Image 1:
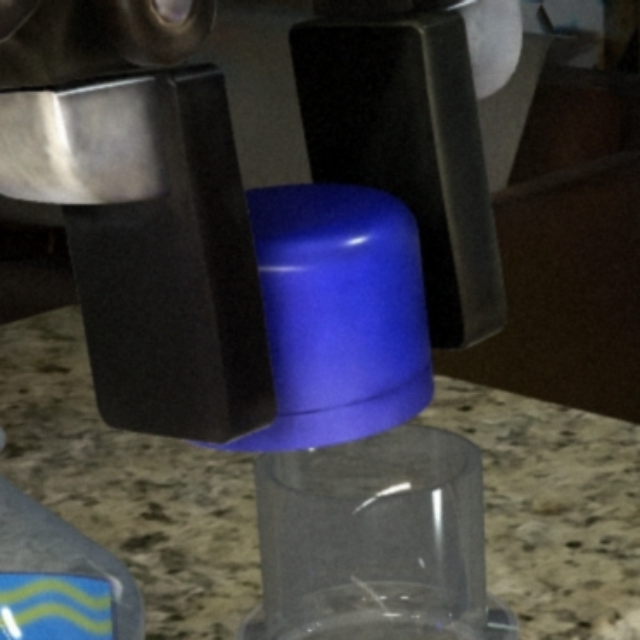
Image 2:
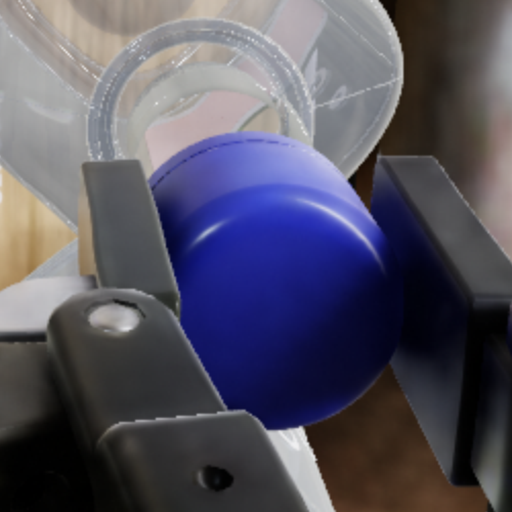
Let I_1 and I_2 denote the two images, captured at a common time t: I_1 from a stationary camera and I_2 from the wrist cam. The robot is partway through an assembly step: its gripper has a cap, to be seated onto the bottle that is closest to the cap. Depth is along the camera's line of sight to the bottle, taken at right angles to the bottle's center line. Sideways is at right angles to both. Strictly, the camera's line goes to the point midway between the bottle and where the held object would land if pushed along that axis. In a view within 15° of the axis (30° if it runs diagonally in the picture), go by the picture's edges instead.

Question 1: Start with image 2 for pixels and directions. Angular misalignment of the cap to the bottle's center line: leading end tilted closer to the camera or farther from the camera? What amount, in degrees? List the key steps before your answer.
Leading end at [243, 245]
20 mm back along its center line: [274, 313]
If it were straight, that would be at [268, 308]
The difference has a component of 6.8 px farther from the camera
At about 8.33 px/mm, that's 6.8 / 8.33 = 0.8 mm
Its tail end leans asin(0.8 / 20) = 2° that way, so its leading end points closer to the camera
Answer: Closer, 2 deg
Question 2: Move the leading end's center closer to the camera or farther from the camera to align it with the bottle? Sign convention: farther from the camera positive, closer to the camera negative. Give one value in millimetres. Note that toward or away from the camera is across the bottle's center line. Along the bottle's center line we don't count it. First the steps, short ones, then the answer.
Image 2: leading end at [243, 245], bottle at [217, 172]
Image 1: leading end at [297, 404], bottle at [368, 460]
Let g be the gap along the axis, d the offset away from image 2's camera, and s the offset to the right in image 2
s ≈ -0.6 mm
In image 2 it looks 9.7 mm out along the axis: 0.32 g + 0.95 d = 9.7
In image 1 it looks 6.6 mm out along the axis: 0.94 g + 0.14 d - 0.32 s = 6.6
Solving: g = 5.6 mm, d = 8.3 mm
Answer: -8.3
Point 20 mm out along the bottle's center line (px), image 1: [359, 285]
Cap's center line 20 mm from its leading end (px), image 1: [278, 230]
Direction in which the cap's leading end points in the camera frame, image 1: [0.09, 0.94, 0.33]
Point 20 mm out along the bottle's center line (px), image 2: [239, 224]
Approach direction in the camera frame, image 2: [0.02, -0.23, 0.97]
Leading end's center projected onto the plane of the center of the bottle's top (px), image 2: [236, 230]
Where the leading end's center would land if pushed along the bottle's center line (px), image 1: [300, 451]
